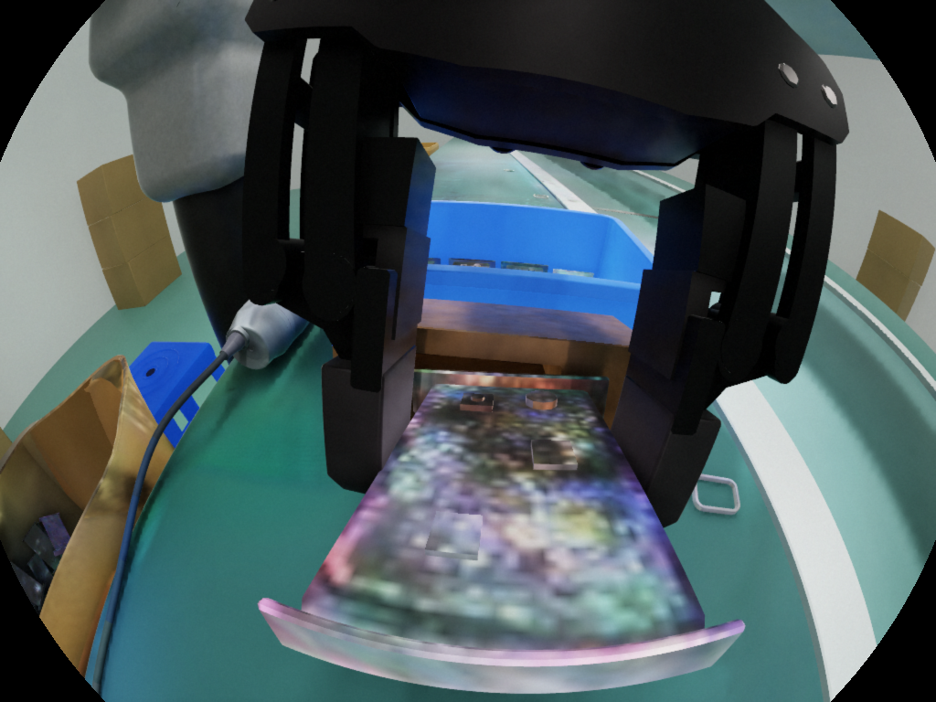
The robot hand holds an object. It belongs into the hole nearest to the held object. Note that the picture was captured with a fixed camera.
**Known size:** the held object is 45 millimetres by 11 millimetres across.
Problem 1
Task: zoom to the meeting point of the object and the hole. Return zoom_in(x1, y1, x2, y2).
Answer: zoom_in(250, 192, 760, 702)
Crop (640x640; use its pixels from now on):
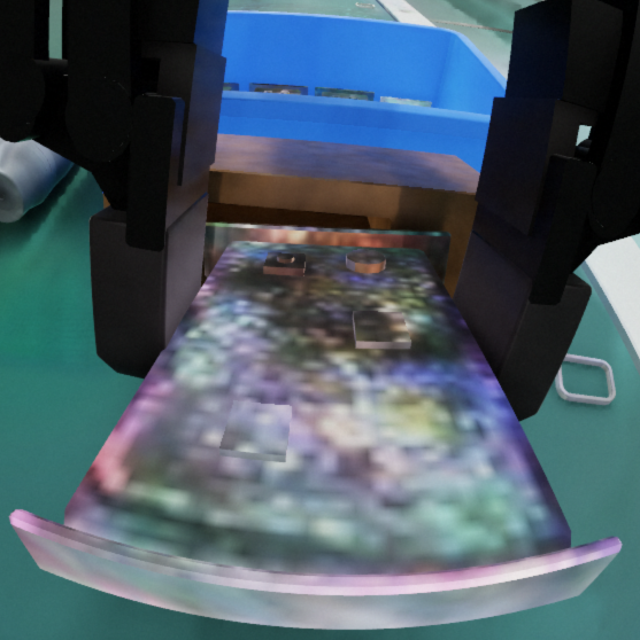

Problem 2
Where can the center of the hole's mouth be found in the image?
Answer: [270, 236]

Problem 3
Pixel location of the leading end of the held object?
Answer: [326, 254]

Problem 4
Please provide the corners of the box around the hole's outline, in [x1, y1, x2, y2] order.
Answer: [157, 197, 392, 273]

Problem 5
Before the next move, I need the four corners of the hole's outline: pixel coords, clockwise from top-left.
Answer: [157, 197], [392, 218], [382, 273], [158, 250]

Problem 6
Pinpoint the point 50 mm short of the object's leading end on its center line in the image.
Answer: [323, 468]

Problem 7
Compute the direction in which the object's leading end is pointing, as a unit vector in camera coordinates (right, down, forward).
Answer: [0.11, -0.23, 0.97]

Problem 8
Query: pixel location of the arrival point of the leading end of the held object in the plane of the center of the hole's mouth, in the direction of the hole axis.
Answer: [325, 243]

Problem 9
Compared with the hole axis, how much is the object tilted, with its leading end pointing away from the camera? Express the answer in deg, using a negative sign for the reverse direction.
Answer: 4.1

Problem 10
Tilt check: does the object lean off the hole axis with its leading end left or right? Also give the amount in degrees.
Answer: Right, 1.1°

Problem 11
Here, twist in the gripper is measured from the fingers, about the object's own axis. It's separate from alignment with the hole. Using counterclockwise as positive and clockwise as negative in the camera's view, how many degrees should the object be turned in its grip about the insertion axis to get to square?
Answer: -6.6°

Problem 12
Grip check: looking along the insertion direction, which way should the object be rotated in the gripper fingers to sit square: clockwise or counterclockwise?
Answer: Clockwise

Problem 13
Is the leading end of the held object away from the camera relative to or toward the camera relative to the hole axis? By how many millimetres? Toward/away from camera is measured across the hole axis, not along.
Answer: 0 mm

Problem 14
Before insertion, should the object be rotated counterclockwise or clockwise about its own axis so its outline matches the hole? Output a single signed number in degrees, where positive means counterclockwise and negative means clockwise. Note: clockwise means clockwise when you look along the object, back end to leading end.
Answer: -3.1

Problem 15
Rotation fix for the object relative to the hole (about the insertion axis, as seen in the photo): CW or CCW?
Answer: CW
